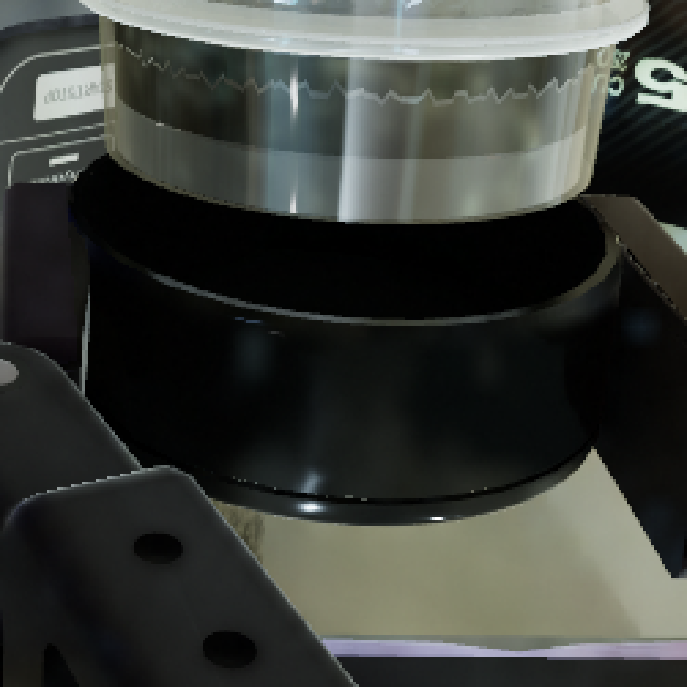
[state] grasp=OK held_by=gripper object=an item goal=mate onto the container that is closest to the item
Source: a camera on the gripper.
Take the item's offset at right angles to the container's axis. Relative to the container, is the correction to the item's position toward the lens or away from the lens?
Away from the lens
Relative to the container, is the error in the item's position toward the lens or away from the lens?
Toward the lens
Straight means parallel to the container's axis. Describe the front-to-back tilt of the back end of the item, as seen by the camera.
Leaning away from the camera
